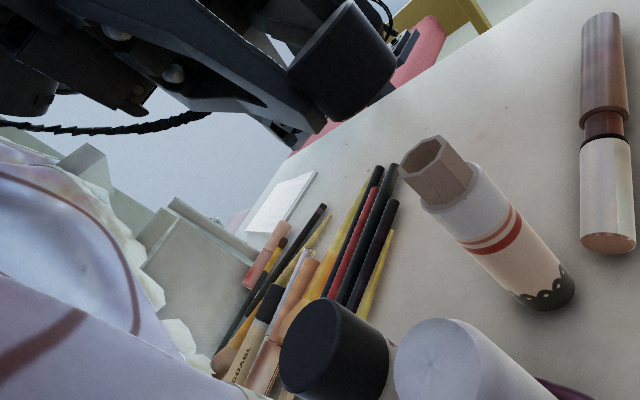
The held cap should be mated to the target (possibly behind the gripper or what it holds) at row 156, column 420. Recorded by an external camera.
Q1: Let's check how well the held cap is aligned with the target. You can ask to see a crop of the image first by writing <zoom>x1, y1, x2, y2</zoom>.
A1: <zoom>260, 0, 510, 250</zoom>
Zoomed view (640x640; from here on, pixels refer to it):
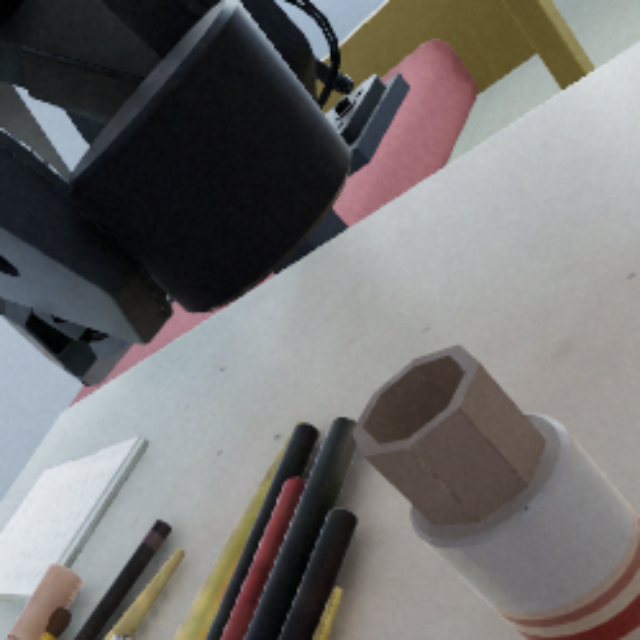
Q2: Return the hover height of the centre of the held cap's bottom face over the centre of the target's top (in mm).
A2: 23.7
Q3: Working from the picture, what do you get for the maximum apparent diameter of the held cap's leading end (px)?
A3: 229
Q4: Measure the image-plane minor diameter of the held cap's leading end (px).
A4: 63
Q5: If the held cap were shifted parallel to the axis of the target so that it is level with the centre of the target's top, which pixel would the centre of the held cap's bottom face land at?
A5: x=419, y=401
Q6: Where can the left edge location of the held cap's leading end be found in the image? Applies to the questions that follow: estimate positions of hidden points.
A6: x=187, y=312
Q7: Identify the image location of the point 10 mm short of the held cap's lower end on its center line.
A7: x=191, y=150
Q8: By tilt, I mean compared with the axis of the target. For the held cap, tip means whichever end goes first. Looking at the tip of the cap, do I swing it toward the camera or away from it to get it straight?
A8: Toward
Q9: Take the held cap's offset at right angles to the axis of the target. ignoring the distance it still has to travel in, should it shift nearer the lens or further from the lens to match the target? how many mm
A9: further from the lens, 1.4 mm
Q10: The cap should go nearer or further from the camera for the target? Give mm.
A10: Further, 1.4 mm.
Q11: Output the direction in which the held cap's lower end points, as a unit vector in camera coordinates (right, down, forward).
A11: [0.70, 0.57, 0.42]
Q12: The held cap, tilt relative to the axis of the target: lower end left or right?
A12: left
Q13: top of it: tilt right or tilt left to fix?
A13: left
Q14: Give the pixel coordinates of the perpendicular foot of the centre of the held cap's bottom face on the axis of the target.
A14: x=258, y=237
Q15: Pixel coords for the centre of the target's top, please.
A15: x=410, y=400
